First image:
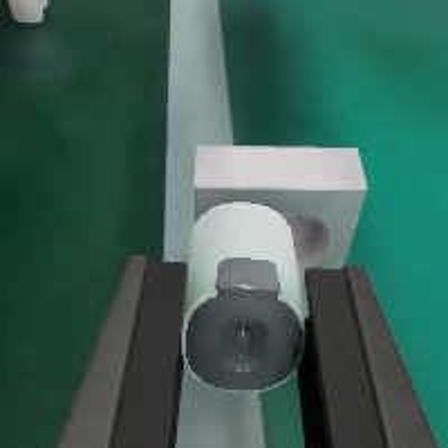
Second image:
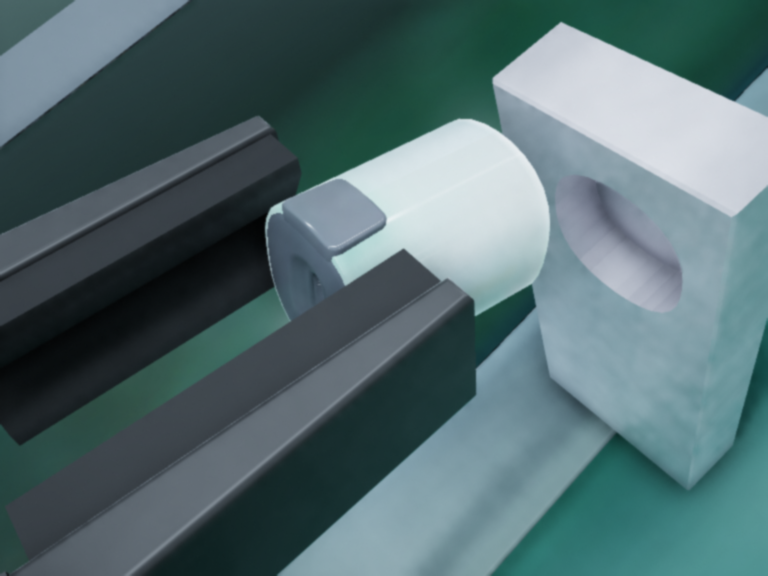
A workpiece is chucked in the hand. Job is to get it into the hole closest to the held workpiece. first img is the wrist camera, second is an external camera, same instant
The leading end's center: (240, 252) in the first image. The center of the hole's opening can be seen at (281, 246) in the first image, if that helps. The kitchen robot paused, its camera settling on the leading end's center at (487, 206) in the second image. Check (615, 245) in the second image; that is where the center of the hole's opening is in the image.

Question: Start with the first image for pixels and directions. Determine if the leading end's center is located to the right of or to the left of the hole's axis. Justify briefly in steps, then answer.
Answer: Leading end at (240, 252), hole at (281, 246)
Gap along the axis ≈ 15.0 mm
Pushed straight in, it lands at (239, 210)
Its miss has a component of 40.0 px to the left
Scale that way ≈ 3.4 px/mm
Offset = 40.0 / 3.4 = 11.8 mm
So: Left
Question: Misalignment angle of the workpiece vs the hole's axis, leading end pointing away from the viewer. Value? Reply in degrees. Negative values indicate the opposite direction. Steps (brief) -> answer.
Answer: If it were straight, the workpiece would be seen about 51° from end-on
It's seen about 33° from end-on
Its rear end leans 51 - 33 = 18° toward the viewer, so its leading end points away from the viewer
So: 18
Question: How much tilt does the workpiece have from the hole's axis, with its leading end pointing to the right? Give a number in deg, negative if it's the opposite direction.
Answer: -1
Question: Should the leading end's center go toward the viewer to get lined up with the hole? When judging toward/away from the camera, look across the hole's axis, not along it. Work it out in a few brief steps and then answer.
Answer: The first image: leading end at (240, 252), hole at (281, 246)
The second image: leading end at (487, 206), hole at (615, 245)
Let g be the gap along the axis, d the offset away from the first image's camera, and s the offset to the right in the first image
s ≈ -11.8 mm
In the first image it looks 0.7 mm out along the axis: 0.78 g + 0.63 d + 0.03 s = 0.7
In the second image it looks -18.8 mm across the axis (down is positive): 0.53 d + 0.85 s = -18.8
Solving: g = 14.7 mm, d = -16.5 mm
So: No
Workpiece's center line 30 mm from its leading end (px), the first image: (242, 328)
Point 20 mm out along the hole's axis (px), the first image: (286, 301)
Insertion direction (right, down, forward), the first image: [0.02, -0.73, 0.68]
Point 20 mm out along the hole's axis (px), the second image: (534, 319)
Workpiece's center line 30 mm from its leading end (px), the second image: (339, 284)
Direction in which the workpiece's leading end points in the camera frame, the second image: [0.79, -0.43, 0.43]
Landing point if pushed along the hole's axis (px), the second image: (551, 151)
